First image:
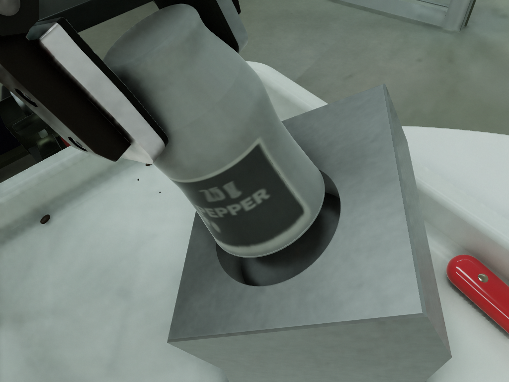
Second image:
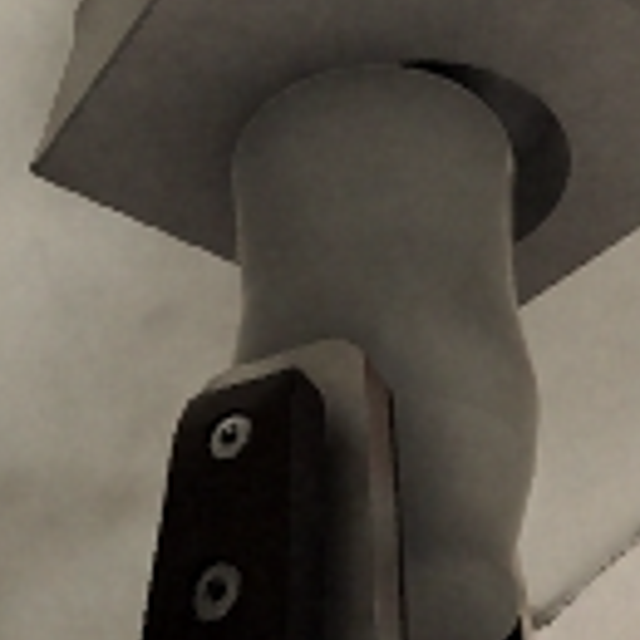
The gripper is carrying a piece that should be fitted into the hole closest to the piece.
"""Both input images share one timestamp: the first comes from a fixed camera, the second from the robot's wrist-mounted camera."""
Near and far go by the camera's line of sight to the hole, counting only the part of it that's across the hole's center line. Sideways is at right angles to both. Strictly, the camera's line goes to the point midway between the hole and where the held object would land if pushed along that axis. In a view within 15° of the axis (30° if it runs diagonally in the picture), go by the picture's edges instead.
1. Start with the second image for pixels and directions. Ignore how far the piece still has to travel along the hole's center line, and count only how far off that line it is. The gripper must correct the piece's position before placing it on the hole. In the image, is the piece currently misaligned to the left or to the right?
To the left

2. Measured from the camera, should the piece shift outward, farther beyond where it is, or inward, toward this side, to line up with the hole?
Outward

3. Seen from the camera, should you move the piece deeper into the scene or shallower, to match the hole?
Deeper

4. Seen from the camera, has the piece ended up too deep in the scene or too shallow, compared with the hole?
Too shallow

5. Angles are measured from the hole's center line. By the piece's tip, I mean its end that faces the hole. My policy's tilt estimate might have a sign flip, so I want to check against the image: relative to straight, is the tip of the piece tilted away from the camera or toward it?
The tip is tilted away from the camera.

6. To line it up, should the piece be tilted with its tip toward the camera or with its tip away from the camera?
Tilt it 4.1° with its tip toward the camera.

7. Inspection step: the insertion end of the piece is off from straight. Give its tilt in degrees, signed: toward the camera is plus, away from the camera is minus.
-4.1°
